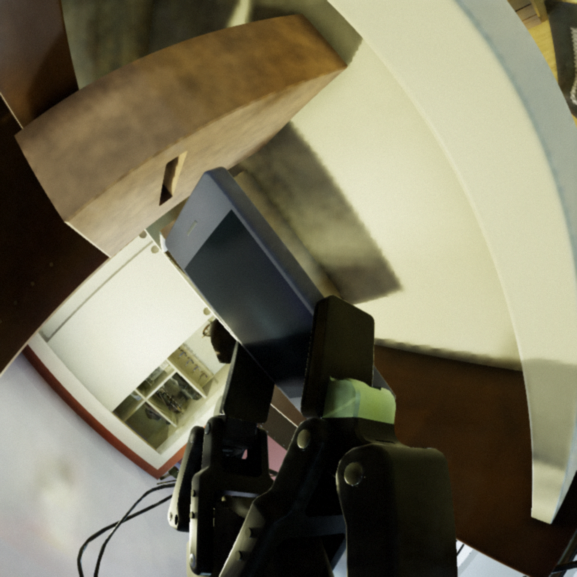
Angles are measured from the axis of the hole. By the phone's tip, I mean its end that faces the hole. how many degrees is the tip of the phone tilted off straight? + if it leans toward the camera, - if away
-10°

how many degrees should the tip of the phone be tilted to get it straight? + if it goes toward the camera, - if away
+10°
